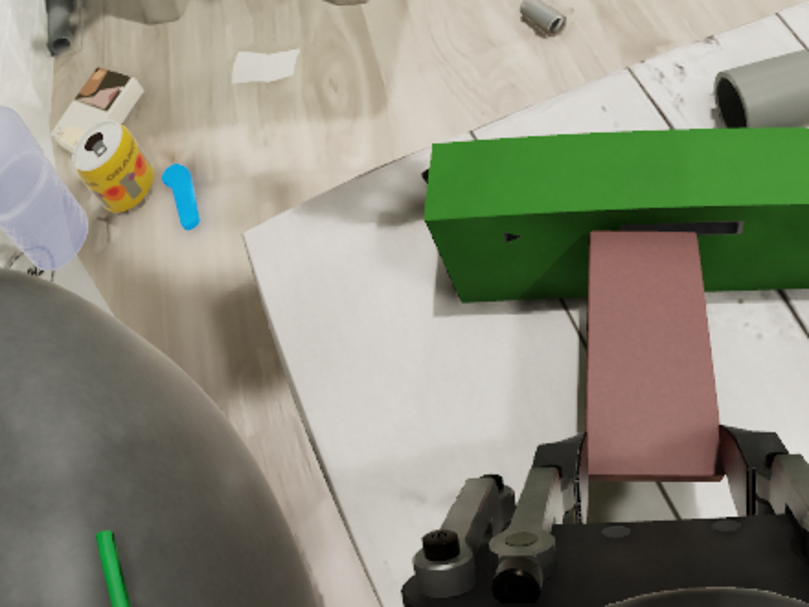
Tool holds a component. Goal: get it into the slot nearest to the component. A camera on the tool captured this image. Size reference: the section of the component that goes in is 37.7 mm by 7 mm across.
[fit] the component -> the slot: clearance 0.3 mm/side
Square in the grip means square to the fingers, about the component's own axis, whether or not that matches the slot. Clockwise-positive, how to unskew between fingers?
-5.6°
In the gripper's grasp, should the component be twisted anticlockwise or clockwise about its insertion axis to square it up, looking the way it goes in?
Anticlockwise
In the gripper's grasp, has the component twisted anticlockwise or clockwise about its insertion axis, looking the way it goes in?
Clockwise
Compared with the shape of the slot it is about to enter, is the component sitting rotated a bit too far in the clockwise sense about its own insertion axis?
Yes
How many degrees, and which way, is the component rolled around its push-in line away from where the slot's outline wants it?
5.7° clockwise.
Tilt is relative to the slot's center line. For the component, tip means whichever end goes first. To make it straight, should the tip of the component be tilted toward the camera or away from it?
The tip should be tilted 1.5° toward the camera.
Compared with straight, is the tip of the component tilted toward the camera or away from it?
The tip is tilted 1.5° away from the camera.
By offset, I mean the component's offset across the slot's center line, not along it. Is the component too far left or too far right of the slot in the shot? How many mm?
Left, 13 mm
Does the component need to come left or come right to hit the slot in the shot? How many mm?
Right, 13 mm
